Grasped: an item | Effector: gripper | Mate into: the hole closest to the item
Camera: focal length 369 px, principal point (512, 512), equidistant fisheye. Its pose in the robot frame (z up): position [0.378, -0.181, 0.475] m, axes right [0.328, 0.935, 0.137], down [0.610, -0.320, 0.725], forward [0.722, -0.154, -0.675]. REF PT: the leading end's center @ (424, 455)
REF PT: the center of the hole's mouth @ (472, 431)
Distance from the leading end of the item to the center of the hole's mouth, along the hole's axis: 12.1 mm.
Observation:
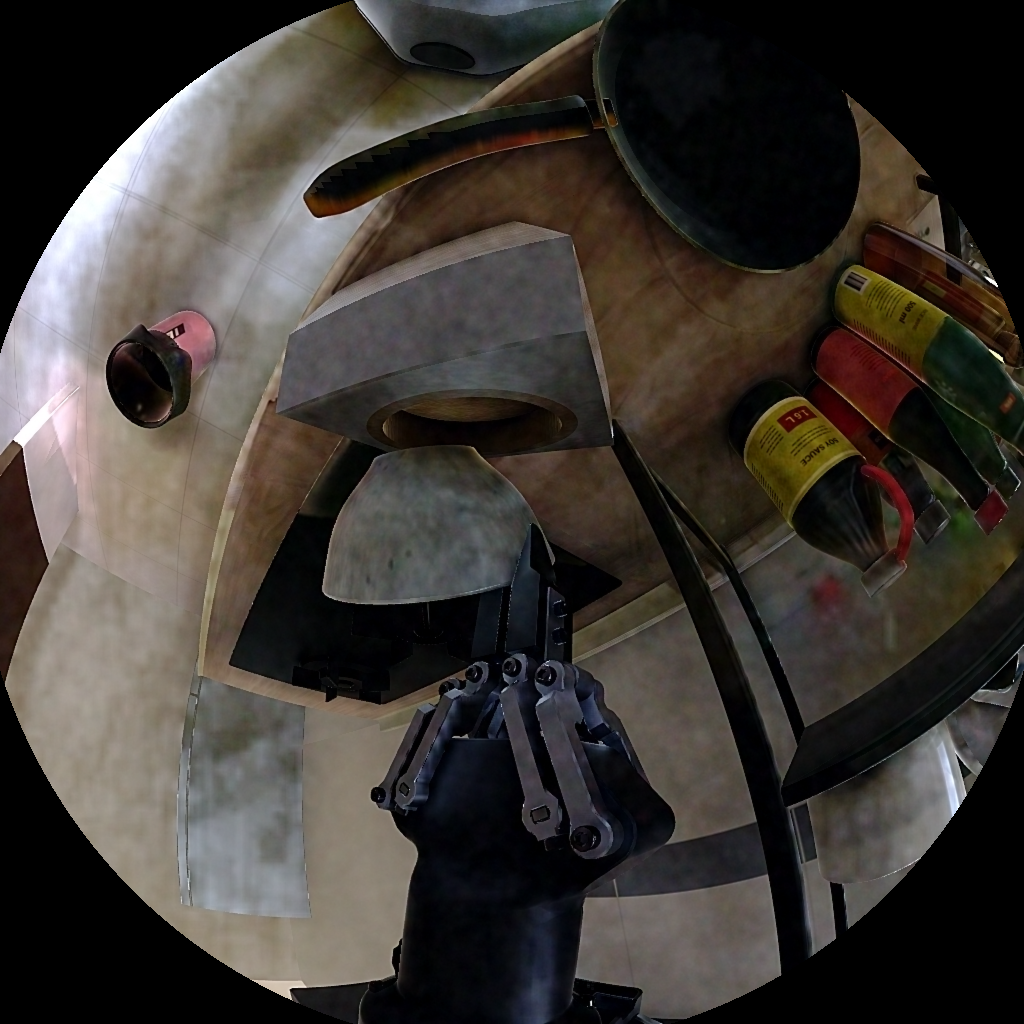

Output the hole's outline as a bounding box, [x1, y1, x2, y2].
[383, 397, 561, 452]
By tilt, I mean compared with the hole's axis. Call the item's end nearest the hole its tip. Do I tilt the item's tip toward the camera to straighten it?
No.
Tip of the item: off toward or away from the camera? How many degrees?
Toward, 6°
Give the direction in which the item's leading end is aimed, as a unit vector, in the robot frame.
[-0.67, 0.22, -0.71]
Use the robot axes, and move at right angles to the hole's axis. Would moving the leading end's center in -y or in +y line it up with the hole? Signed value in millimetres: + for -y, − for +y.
-20.9
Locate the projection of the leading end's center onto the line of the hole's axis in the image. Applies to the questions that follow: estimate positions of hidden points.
(472, 454)
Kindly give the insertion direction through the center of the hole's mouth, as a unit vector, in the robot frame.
[-0.56, 0.27, -0.78]
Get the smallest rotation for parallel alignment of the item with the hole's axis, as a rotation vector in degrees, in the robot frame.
[2, -7, -4]
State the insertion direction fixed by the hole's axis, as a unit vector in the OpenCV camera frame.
[-0.04, -1.00, 0.08]
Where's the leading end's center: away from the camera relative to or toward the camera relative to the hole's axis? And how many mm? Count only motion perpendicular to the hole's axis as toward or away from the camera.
Toward, 0.6 mm
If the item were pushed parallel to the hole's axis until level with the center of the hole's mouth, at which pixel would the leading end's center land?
(424, 431)
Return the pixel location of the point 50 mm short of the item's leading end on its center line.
(436, 558)
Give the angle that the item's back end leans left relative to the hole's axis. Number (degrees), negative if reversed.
-6
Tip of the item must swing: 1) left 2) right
2
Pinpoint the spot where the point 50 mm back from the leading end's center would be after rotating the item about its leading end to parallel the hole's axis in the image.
(425, 559)
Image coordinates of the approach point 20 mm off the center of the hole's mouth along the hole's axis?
(472, 470)
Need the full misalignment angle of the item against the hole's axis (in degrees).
8°
